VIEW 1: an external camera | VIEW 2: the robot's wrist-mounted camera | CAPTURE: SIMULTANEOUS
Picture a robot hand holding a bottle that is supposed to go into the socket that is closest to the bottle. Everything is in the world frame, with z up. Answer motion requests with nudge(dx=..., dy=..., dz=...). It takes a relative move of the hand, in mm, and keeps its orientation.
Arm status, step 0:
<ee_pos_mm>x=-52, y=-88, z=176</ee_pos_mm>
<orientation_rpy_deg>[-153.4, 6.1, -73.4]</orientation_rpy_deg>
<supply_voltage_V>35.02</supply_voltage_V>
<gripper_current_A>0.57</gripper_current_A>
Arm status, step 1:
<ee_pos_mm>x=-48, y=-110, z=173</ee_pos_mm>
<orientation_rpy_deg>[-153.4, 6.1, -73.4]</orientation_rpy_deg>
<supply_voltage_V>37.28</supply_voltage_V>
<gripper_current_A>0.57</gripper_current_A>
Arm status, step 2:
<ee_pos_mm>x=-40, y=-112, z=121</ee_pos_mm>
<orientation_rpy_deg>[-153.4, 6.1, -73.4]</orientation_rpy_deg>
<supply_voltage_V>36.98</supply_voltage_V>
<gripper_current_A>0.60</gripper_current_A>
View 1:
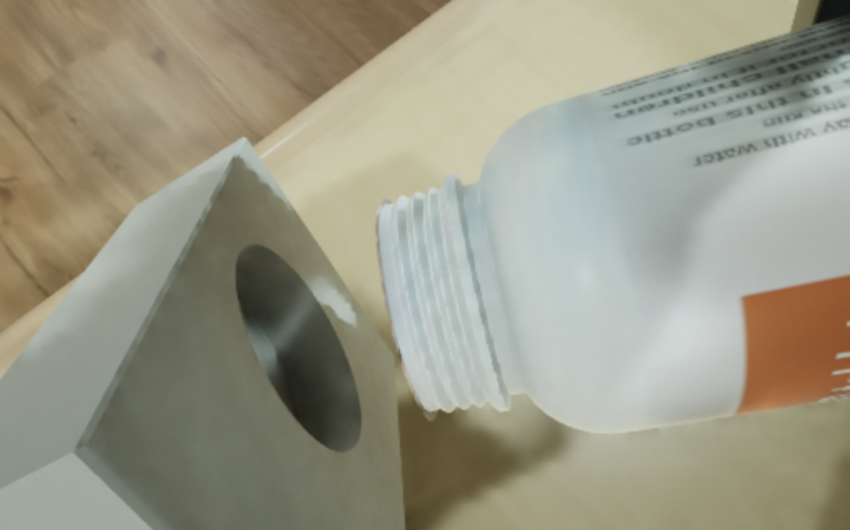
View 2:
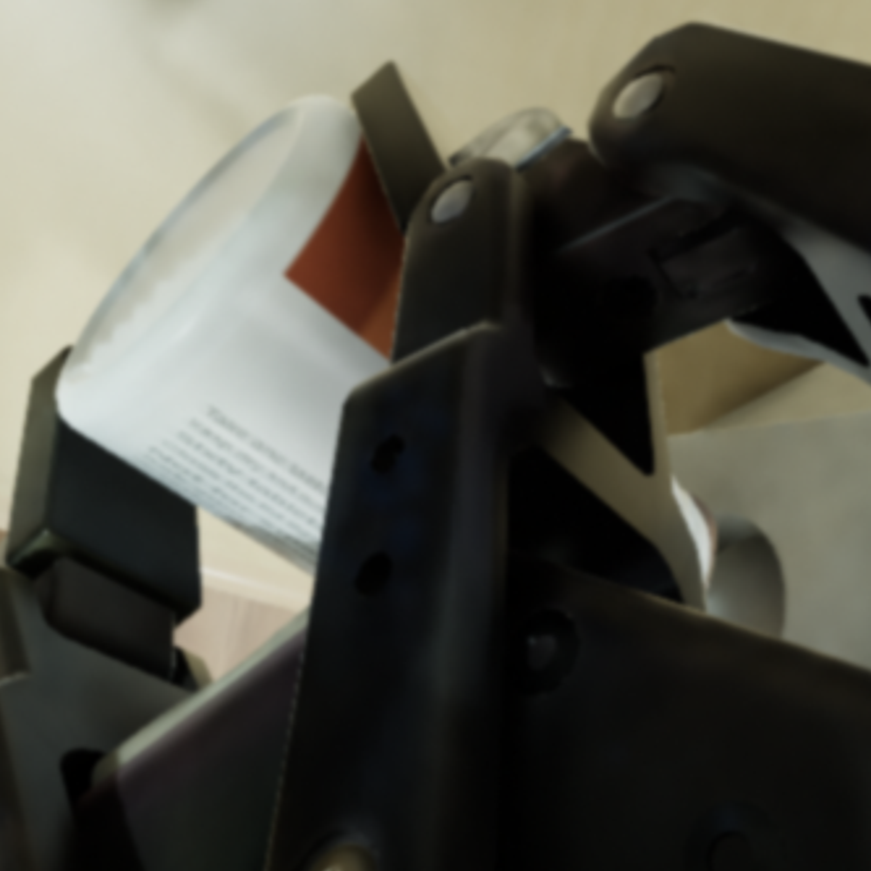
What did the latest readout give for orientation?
[-153.4, 6.1, -73.4]
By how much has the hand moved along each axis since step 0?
x=12, y=-24, z=-55
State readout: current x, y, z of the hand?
x=-40, y=-112, z=121
